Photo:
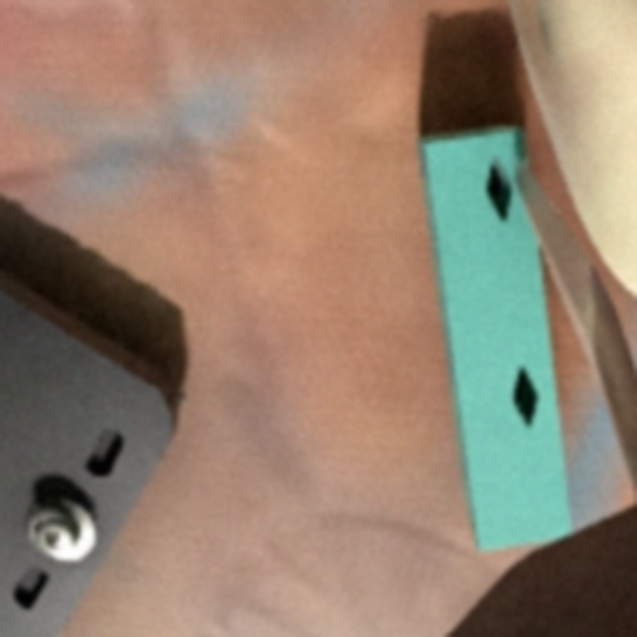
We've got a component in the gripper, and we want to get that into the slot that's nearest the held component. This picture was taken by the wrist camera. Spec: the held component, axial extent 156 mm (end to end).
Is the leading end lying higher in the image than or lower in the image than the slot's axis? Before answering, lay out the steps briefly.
Leading end at (521, 178), slot at (499, 189)
Gap along the axis ≈ 2.0 mm
Pushed straight in, it lands at (519, 177)
Its miss has a component of 11.3 px up in the image
Scale that way ≈ 5.8 px/mm
Offset = 11.3 / 5.8 = 1.9 mm
So: Higher
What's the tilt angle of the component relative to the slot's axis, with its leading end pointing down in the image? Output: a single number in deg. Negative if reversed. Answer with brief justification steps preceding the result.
Leading end at (521, 178)
50 mm back along its center line: (543, 235)
If it were straight, that would be at (575, 204)
The difference has a component of 30.2 px down in the image
At about 7.94 px/mm, that's 30.2 / 7.94 = 3.8 mm
Its back end leans asin(3.8 / 50) = 4° that way, so its leading end points up in the image
So: -4
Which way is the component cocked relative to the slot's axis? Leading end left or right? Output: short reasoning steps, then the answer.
Leading end at (521, 178)
50 mm back along its center line: (543, 235)
If it were straight, that would be at (575, 204)
The difference has a component of 31.1 px left
At about 7.86 px/mm, that's 31.1 / 7.86 = 4.0 mm
Its back end leans asin(4.0 / 50) = 5° that way, so its leading end points right
So: Right
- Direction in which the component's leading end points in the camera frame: [0.04, -0.09, 0.99]
